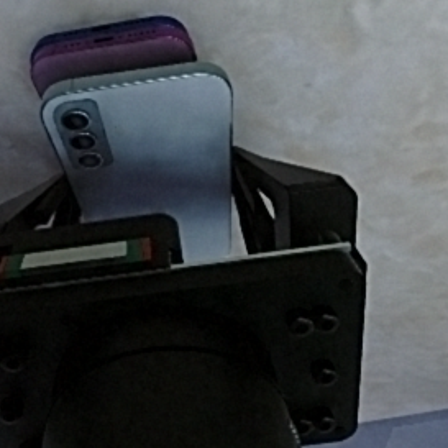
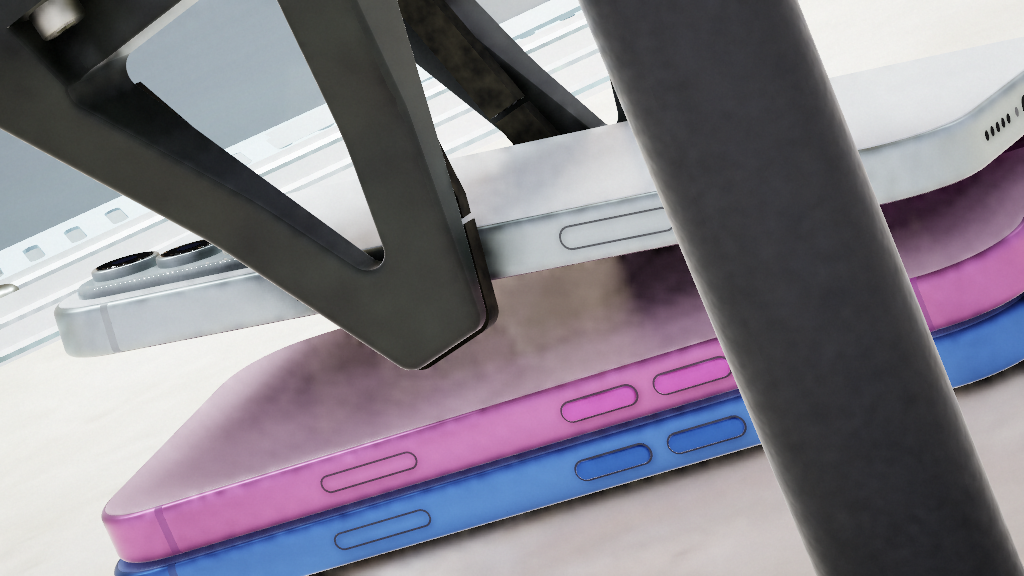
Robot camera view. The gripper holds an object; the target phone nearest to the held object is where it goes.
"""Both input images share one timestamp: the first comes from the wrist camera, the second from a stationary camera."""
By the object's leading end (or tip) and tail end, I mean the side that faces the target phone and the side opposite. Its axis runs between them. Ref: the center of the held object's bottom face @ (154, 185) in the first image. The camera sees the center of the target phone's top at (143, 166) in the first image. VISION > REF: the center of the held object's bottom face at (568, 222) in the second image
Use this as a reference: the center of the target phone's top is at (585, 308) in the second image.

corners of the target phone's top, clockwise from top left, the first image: (18, 58), (190, 30), (231, 242), (114, 250)
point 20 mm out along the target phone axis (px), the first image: (141, 200)
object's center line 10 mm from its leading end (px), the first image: (155, 203)
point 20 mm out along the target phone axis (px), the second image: (533, 185)
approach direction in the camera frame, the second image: [0.38, 0.90, 0.22]
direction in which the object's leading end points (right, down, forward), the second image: [0.27, 0.95, 0.17]
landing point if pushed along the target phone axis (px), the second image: (598, 293)
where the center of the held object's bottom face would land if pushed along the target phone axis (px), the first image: (155, 166)

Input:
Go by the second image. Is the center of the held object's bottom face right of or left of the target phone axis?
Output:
right

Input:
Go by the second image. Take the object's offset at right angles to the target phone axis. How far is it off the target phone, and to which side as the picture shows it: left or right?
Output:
2.6 mm to the right

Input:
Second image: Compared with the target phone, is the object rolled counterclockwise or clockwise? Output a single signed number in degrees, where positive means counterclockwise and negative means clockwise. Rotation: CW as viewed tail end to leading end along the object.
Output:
-6

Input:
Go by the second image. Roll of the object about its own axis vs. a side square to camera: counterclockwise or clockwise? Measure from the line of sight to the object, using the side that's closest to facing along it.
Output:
clockwise

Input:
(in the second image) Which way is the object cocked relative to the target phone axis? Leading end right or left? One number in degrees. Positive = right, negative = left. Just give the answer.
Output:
-7

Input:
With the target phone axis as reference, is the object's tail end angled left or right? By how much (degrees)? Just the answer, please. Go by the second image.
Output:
right, 7°

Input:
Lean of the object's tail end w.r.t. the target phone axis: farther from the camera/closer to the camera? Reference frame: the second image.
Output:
farther

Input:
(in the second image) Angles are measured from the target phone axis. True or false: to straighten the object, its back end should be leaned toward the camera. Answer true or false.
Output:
true

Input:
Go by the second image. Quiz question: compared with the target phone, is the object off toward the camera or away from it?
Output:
Away from it

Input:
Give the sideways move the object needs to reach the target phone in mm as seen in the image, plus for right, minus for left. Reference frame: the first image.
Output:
-5.7 mm
